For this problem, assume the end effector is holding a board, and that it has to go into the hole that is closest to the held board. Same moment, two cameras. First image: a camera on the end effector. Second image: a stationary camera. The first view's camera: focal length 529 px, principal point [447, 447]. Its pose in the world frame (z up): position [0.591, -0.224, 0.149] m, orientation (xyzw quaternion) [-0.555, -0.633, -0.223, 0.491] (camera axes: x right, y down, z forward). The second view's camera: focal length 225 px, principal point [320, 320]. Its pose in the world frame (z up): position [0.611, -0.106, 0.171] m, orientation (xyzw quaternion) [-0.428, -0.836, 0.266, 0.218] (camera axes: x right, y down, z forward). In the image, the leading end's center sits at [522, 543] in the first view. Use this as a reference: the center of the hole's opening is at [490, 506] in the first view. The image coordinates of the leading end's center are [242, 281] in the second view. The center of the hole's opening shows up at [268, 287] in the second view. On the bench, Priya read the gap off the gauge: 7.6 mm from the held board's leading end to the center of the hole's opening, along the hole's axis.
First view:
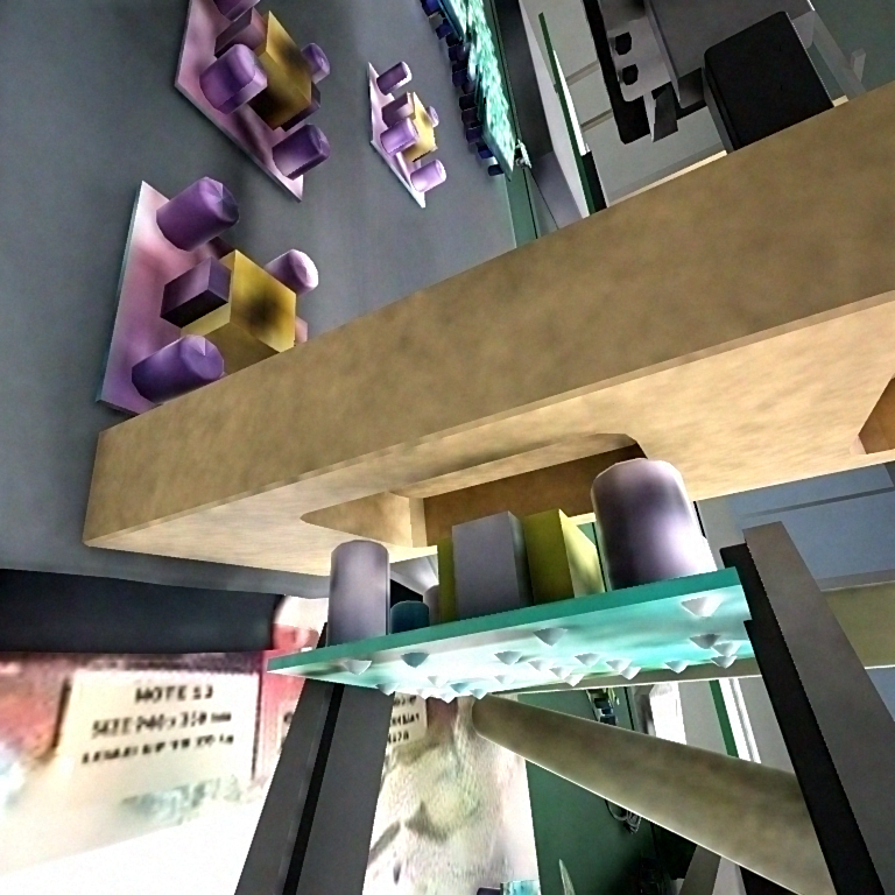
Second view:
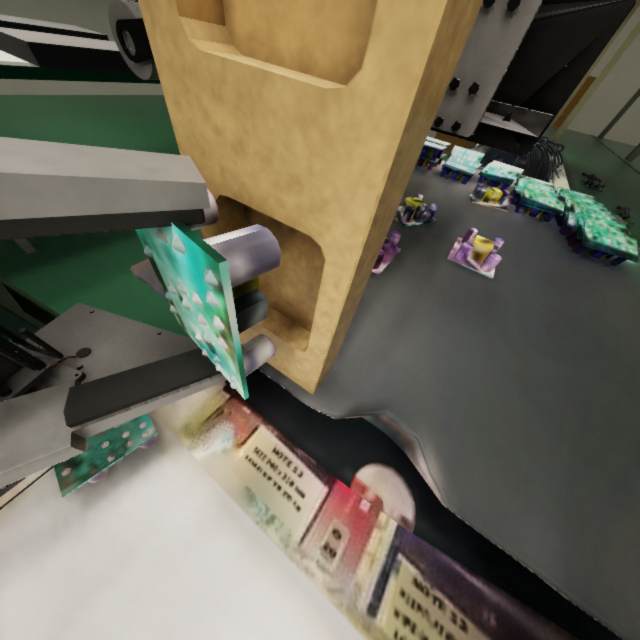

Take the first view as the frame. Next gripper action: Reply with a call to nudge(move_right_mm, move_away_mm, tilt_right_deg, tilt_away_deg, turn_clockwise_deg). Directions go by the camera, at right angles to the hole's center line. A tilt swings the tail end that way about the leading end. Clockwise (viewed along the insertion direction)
nudge(-4.1, 5.1, 1, 10, 0)
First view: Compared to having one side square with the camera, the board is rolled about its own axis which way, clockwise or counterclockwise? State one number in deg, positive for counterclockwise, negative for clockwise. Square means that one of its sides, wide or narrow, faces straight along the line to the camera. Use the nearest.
19
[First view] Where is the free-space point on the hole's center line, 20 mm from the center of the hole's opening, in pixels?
[507, 636]
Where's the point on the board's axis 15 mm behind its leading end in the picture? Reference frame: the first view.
[537, 650]
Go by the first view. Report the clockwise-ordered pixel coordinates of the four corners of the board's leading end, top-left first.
[317, 545], [672, 442], [707, 542], [439, 599]
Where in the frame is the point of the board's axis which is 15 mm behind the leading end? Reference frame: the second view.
[194, 303]
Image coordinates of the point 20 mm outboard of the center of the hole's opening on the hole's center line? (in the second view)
[221, 323]
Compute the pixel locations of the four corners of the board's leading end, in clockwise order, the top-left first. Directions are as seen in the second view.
[194, 173], [285, 237], [276, 358], [221, 304]
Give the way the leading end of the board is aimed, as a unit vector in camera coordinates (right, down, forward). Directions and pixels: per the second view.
[0.66, -0.48, 0.58]
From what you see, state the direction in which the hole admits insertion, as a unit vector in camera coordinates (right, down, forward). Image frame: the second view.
[0.54, -0.60, 0.59]
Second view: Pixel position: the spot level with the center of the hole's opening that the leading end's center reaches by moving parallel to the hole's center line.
[259, 270]
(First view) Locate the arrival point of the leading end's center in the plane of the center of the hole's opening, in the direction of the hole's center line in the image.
[514, 494]
